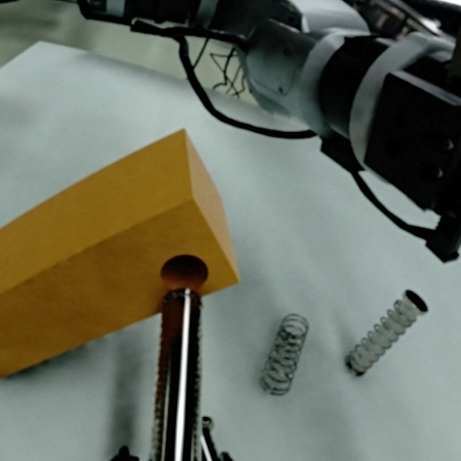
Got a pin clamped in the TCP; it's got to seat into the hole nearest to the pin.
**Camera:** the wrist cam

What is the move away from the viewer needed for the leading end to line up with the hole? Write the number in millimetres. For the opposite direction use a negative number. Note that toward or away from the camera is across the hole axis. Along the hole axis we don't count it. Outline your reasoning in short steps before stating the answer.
Leading end at (183, 302), hole at (184, 273)
Gap along the axis ≈ 2.7 mm
Pushed straight in, it lands at (182, 295)
Its miss has a component of 22.0 px away from the viewer
Scale that way ≈ 2.55 px/mm
Offset = 22.0 / 2.55 = 8.6 mm
So: -8.6
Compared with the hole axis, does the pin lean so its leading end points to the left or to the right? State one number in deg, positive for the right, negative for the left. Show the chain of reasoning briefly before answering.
Leading end at (183, 302)
30 mm back along its center line: (178, 386)
If it were straight, that would be at (188, 385)
The difference has a component of 10.2 px to the left
At about 4.01 px/mm, that's 10.2 / 4.01 = 2.5 mm
Its rear end leans asin(2.5 / 30) = 5° that way, so its leading end points to the right
So: 5
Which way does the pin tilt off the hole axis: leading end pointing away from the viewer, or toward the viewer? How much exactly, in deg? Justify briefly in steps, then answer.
If it were straight, the pin would be seen about 44° from end-on
It's seen about 45° from end-on
Its rear end leans 45 - 44 = 1° away from the viewer, so its leading end points toward the viewer
So: 1° toward
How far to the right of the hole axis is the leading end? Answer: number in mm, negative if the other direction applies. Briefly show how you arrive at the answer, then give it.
Leading end at (183, 302), hole at (184, 273)
Gap along the axis ≈ 2.7 mm
Pushed straight in, it lands at (182, 295)
Its miss has a component of 3.3 px to the left
Scale that way ≈ 3.42 px/mm
Offset = 3.3 / 3.42 = 1.0 mm
So: -1.0
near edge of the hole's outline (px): (183, 254)
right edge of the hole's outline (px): (208, 272)
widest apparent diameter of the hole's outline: 48 px
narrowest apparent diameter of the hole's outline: 37 px
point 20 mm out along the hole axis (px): (188, 324)
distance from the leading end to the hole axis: 8.6 mm
